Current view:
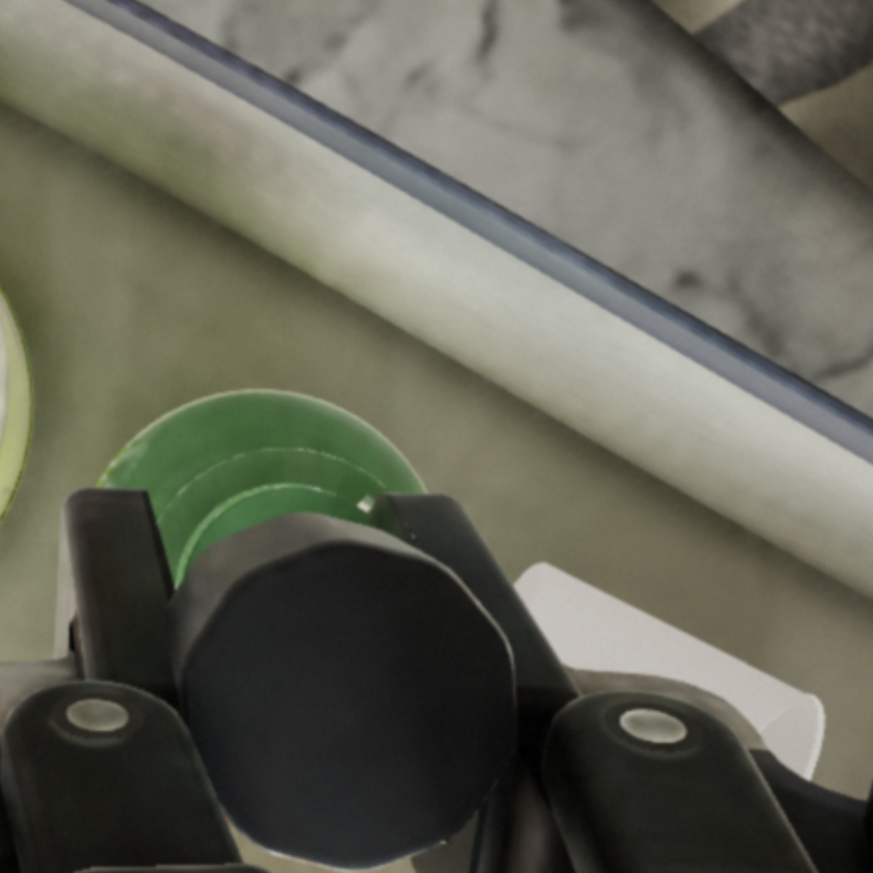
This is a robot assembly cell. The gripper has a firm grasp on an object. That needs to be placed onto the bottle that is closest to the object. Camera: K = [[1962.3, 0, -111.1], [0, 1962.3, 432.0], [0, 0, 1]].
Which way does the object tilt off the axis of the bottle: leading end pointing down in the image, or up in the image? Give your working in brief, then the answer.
Leading end at [306, 663]
10 mm back along its center line: [333, 695]
If it were straight, that would be at [314, 674]
The difference has a component of 20.9 px down in the image
At about 14.7 px/mm, that's 20.9 / 14.7 = 1.4 mm
Its tail end leans asin(1.4 / 10) = 8° that way, so its leading end points up in the image
So: Up
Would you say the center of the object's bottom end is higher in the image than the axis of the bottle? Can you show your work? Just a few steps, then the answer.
Leading end at [306, 663], bottle at [294, 599]
Gap along the axis ≈ 30.7 mm
Pushed straight on, it lands at [286, 638]
Its miss has a component of 38.7 px down in the image
Scale that way ≈ 11.29 px/mm
Offset = 38.7 / 11.29 = 3.4 mm
So: No
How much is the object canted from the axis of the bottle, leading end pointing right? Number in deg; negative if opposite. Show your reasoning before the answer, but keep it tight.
Leading end at [306, 663]
10 mm back along its center line: [333, 695]
If it were straight, that would be at [314, 674]
The difference has a component of 18.8 px right
At about 14.95 px/mm, that's 18.8 / 14.95 = 1.3 mm
Its tail end leans asin(1.3 / 10) = 7° that way, so its leading end points left
So: -7
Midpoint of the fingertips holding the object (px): [248, 592]
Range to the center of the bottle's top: 17.9 cm
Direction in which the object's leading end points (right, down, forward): [0.02, -0.10, 0.99]
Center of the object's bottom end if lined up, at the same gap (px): [315, 617]
